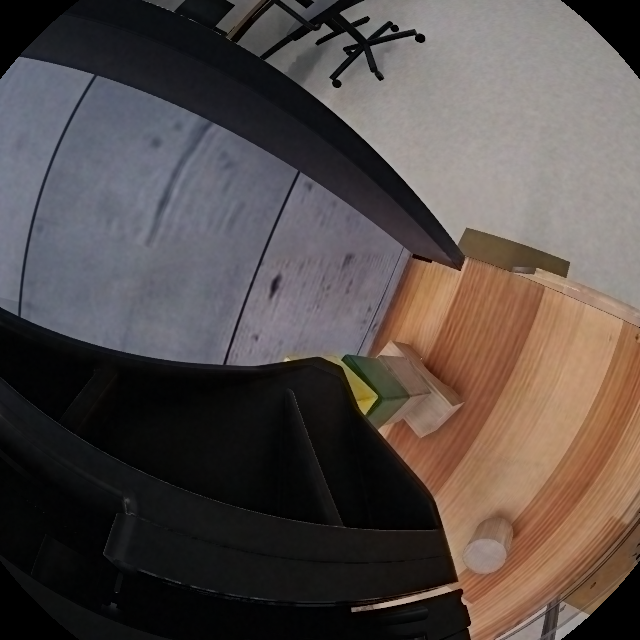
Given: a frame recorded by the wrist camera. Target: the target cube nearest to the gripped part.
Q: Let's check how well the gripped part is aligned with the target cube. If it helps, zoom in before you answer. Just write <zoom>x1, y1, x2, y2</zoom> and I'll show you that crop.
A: <zoom>300, 350, 440, 490</zoom>
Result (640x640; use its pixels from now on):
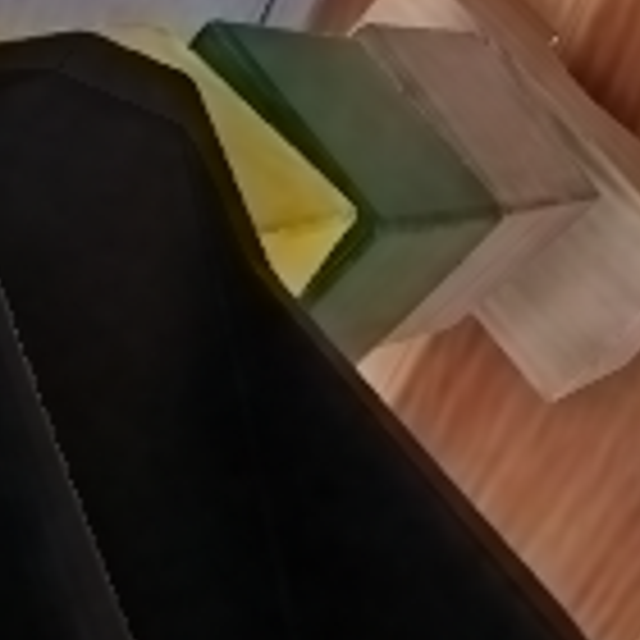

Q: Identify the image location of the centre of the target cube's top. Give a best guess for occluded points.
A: [205, 213]

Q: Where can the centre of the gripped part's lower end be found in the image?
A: [186, 221]

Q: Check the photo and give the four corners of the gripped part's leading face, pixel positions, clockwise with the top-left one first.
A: [161, 18], [363, 211], [210, 419], [42, 225]

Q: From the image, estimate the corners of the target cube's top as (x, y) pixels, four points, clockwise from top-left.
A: [207, 10], [382, 230], [200, 413], [60, 196]

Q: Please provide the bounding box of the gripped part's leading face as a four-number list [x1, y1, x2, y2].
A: [42, 18, 363, 419]

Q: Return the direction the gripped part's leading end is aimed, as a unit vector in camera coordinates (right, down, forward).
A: [0.68, 0.09, 0.73]

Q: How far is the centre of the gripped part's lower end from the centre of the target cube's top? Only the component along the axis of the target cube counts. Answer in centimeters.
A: 0.29 cm

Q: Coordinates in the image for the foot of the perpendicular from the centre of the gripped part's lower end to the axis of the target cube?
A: [187, 215]

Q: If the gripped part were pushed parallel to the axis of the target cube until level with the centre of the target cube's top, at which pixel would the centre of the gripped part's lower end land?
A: [204, 219]

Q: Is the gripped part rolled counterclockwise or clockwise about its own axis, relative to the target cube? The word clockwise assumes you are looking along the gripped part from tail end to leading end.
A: Counterclockwise

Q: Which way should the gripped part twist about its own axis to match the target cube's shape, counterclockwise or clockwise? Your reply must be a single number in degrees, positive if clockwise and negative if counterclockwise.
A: 7

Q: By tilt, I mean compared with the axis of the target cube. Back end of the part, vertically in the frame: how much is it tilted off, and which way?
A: 5°, down
